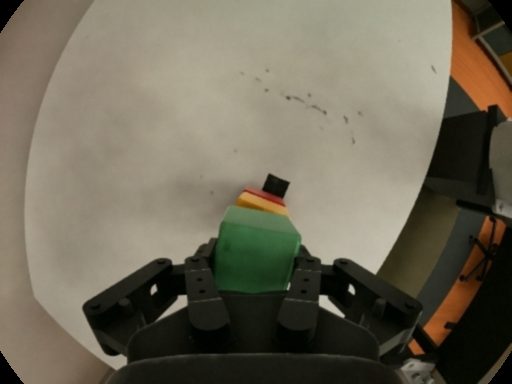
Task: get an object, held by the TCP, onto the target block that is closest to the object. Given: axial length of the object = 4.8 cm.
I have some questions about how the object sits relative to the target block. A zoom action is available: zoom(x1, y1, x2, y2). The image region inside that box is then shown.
zoom(180, 170, 300, 290)
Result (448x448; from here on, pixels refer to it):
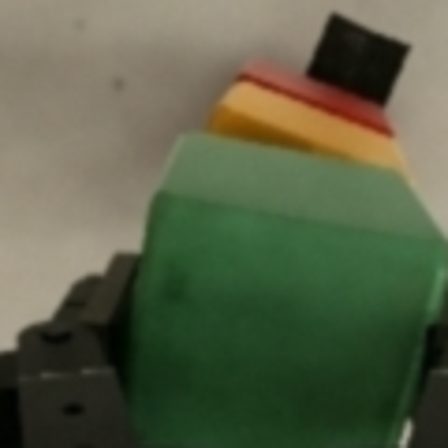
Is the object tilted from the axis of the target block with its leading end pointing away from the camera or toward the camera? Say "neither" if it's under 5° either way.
neither
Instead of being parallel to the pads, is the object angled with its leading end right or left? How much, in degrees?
left, 0.7°
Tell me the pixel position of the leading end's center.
[272, 254]
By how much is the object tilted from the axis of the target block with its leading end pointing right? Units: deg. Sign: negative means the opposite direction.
-4.8
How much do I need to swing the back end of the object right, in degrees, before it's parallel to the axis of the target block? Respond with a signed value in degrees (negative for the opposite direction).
-4.8
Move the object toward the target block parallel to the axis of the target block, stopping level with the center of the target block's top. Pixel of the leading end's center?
[274, 243]
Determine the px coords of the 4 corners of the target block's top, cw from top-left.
[215, 106], [416, 184], [335, 362], [146, 291]
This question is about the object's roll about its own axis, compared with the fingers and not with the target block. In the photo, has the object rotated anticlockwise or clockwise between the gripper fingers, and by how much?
It has rotated 10.8° clockwise between the fingers.
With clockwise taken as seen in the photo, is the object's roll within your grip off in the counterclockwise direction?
No
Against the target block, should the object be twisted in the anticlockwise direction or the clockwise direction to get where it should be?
clockwise
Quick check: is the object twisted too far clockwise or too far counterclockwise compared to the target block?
counterclockwise
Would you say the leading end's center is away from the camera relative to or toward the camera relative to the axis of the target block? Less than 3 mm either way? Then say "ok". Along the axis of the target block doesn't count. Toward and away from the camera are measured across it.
ok
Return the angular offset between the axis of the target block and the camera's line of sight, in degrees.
19.5°
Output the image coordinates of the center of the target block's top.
[277, 241]
